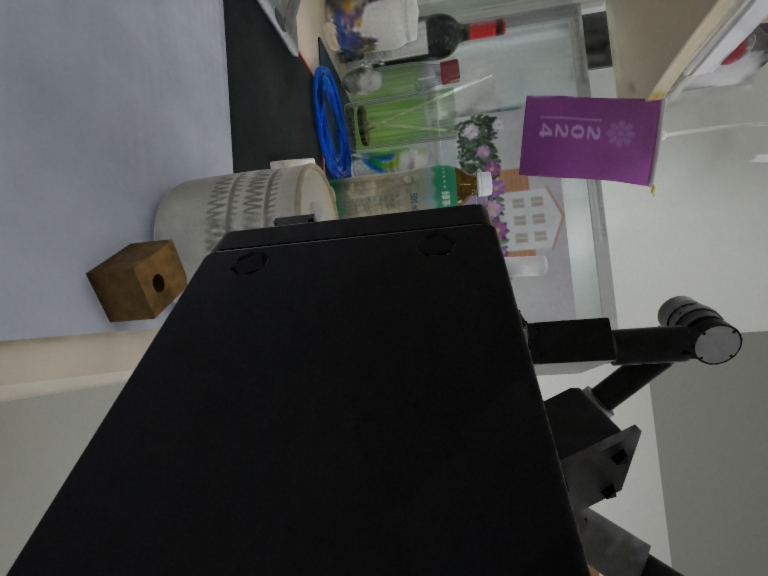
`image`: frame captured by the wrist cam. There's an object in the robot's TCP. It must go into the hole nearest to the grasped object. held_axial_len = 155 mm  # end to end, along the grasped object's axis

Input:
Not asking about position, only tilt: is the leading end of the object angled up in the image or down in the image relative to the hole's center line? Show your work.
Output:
Leading end at x=190, y=280
50 mm back along its center line: x=293, y=276
If it were straight, that would be at x=295, y=270
The difference has a component of 5.0 px down in the image
At about 2.28 px/mm, that's 5.0 / 2.28 = 2.2 mm
Its back end leans asin(2.2 / 50) = 3° that way, so its leading end points up in the image
So: Up
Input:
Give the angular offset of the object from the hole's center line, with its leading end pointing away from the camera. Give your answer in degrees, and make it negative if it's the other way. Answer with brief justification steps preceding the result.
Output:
If it were straight, the object would be seen about 58° from end-on
It's seen about 55° from end-on
Its back end leans 58 - 55 = 3° towards the camera, so its leading end points away from the camera
So: 3
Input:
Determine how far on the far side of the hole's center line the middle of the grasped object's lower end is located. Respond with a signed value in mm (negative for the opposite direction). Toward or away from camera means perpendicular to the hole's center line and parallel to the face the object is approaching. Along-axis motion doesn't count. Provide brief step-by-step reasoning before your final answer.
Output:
Leading end at x=190, y=280, hole at x=158, y=283
Gap along the axis ≈ 14.2 mm
Pushed straight in, it lands at x=162, y=283
Its miss has a component of 3.8 px away from the camera
Scale that way ≈ 1.39 px/mm
Offset = 3.8 / 1.39 = 2.7 mm
So: 2.7
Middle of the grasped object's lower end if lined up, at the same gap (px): x=187, y=280
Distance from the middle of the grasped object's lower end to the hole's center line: 2.7 mm
